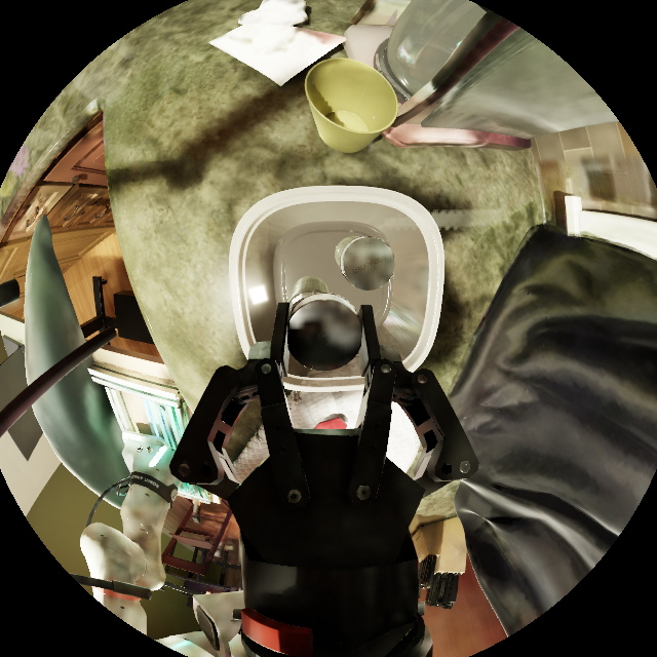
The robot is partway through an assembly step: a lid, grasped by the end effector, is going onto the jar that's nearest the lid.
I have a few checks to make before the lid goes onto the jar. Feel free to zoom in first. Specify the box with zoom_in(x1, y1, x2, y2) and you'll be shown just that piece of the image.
zoom_in(260, 230, 420, 390)
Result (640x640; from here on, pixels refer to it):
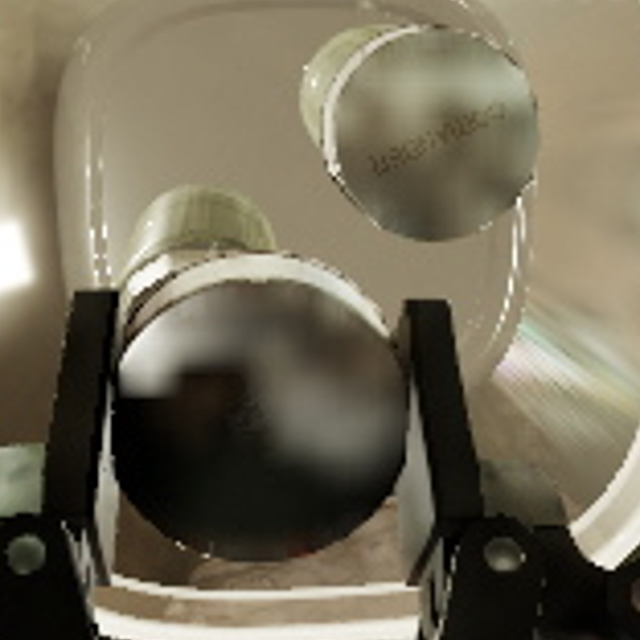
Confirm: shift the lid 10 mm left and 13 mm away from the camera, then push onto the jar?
Yes. It's already straight, so go ahead.
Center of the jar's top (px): (197, 348)
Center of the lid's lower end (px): (256, 393)
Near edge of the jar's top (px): (195, 260)
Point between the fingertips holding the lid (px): (255, 326)
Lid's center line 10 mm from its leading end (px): (257, 418)
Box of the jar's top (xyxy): [107, 262, 284, 429]
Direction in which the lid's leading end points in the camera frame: [-0.04, -0.35, 0.93]
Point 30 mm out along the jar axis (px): (193, 403)
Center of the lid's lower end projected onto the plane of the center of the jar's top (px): (246, 288)
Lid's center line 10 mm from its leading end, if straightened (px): (258, 420)
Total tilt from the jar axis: 1.9 degrees
